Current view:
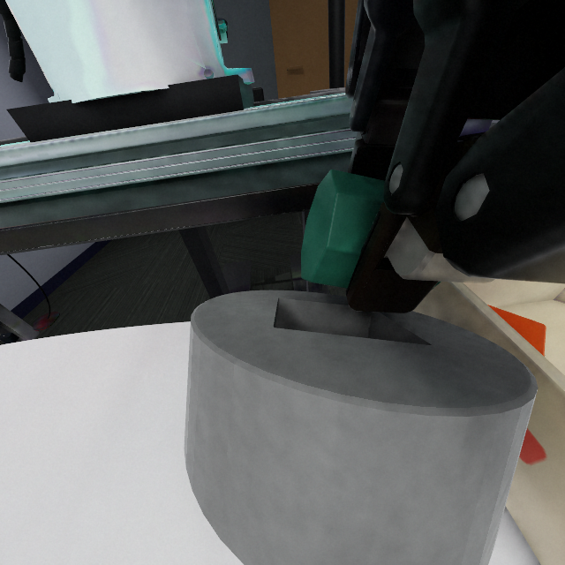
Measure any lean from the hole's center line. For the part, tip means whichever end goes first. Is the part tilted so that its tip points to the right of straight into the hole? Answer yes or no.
no
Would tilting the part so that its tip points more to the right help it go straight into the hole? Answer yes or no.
yes
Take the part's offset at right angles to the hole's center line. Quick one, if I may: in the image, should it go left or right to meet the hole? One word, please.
left
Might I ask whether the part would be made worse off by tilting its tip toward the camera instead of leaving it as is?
Yes
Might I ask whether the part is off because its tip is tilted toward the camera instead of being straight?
Yes
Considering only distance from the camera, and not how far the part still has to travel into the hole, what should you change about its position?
Move it closer to the camera
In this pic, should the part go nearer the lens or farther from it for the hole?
Nearer
